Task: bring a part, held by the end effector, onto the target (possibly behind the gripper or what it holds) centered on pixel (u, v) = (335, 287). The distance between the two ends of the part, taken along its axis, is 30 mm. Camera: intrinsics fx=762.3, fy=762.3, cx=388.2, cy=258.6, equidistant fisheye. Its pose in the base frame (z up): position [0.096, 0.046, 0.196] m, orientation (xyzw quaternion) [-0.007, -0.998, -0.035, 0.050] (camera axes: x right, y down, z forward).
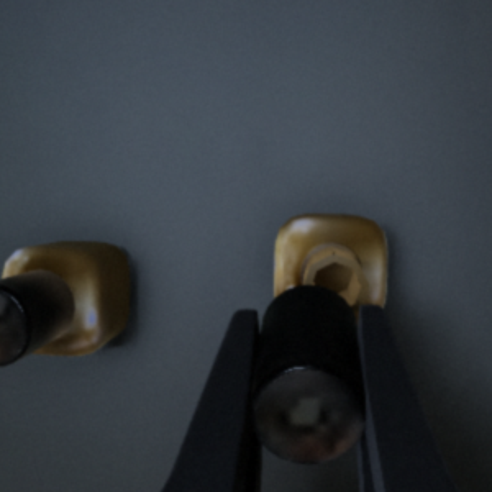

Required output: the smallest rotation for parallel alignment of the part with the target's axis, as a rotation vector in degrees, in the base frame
[14, 0, 0]
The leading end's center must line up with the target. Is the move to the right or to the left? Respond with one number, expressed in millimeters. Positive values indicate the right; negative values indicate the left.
4.6
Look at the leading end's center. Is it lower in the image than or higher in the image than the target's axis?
Lower
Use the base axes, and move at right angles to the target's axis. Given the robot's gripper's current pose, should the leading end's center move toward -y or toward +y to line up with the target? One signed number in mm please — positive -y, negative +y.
5.4
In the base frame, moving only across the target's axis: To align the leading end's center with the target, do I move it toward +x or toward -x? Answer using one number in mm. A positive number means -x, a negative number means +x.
4.7
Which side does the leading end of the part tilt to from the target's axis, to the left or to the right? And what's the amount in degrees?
0°
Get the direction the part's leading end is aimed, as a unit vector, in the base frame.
[-0.01, -0.24, -0.97]
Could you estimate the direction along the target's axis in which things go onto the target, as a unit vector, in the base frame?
[0.00, 0.00, -1.00]
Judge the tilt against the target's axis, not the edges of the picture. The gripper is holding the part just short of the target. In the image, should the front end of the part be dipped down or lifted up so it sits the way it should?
down
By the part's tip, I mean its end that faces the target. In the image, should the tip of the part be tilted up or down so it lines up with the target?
down
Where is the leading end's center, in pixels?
(309, 327)
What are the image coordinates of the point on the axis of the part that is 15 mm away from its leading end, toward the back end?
(309, 367)
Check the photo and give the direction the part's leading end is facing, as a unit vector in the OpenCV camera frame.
[-0.09, -0.31, 0.95]
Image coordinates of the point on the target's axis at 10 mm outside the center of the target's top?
(337, 293)
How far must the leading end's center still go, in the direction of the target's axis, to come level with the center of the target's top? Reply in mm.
Can't tell exactly from nearly end-on: probably 0 to 14 mm. A side view would settle it.
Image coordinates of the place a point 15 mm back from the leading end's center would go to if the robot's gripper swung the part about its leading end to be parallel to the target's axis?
(309, 343)
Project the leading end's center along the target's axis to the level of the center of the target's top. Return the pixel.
(309, 318)
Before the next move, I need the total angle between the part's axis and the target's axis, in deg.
14°
